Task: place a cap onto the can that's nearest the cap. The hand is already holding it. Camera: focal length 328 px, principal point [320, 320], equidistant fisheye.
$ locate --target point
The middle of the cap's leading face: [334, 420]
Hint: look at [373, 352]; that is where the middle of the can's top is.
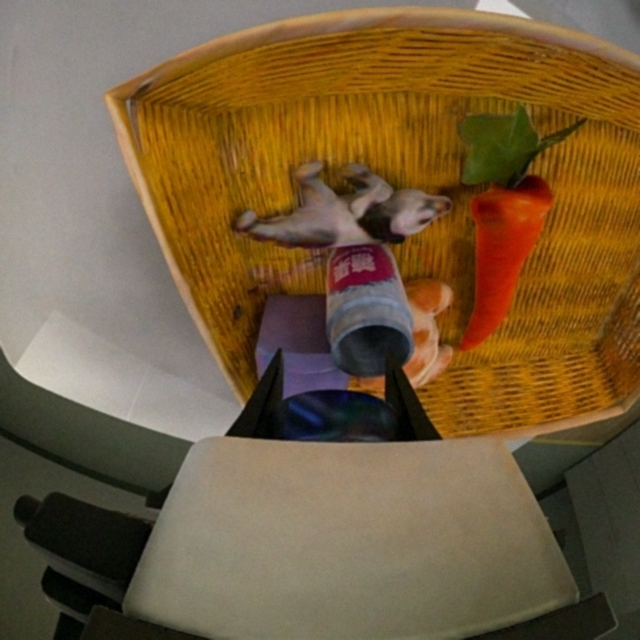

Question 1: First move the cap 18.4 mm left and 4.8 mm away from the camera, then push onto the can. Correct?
No. That move goes the wrong way. Tilt the cap's tail end 4° towards the camera, pivoting on its leading end. Move the cap 18.4 mm right and 4.8 mm away from the camera. Then push it straight on.
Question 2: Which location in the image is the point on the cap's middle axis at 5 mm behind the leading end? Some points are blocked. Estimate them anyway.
[333, 432]
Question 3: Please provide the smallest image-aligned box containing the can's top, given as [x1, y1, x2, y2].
[331, 321, 414, 378]
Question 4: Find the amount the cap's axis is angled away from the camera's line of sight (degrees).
64°
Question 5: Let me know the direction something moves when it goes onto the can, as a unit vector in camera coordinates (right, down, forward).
[0.02, -0.67, 0.74]
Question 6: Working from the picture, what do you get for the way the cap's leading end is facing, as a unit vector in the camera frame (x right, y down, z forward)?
[0.04, -0.73, 0.68]
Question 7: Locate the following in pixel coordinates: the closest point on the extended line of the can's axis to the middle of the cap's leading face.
[380, 423]
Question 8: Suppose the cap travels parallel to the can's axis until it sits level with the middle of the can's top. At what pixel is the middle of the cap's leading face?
[333, 348]
